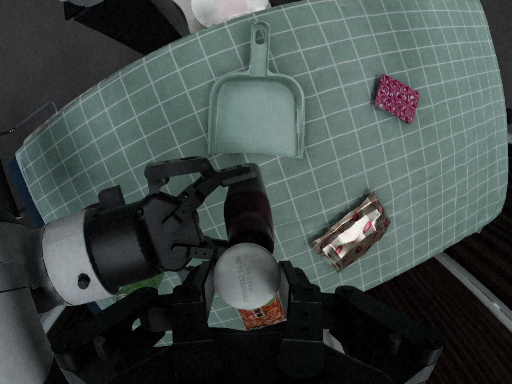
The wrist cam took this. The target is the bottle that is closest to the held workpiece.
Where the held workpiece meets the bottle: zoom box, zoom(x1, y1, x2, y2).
zoom(180, 230, 300, 350)
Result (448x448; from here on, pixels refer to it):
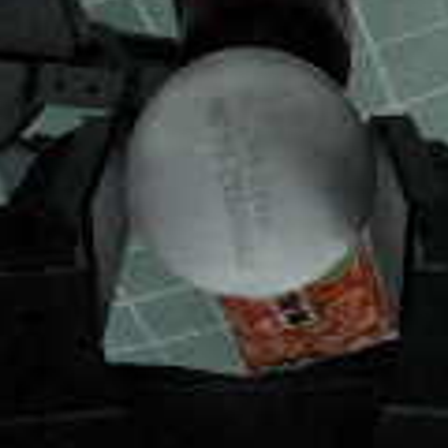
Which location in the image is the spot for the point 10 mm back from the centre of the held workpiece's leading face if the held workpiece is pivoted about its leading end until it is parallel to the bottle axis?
(251, 199)
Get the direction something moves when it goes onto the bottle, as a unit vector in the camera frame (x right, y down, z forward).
[-0.05, -0.32, 0.95]
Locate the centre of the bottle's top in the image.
(264, 69)
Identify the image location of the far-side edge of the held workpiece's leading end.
(256, 274)
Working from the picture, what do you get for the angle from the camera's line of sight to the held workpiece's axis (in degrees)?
10
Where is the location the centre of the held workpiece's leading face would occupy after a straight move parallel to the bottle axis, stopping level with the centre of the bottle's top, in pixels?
(247, 83)
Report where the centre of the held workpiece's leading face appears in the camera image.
(250, 163)
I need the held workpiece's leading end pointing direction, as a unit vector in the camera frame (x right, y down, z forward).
[-0.03, 0.16, 0.99]
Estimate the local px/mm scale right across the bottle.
5.0
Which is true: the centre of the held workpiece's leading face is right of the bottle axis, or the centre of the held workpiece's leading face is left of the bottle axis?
Left
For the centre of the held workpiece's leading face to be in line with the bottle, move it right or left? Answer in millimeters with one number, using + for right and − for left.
3
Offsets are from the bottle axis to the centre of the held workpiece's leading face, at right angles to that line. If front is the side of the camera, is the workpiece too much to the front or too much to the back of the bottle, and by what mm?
Too much to the back, 3 mm.
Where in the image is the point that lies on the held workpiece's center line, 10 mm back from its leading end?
(250, 174)
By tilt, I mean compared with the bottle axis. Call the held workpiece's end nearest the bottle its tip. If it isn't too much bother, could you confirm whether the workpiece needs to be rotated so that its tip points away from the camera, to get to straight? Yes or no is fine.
No
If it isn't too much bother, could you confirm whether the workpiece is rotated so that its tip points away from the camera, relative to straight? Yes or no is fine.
Yes
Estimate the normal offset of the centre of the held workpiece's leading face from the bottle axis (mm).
5
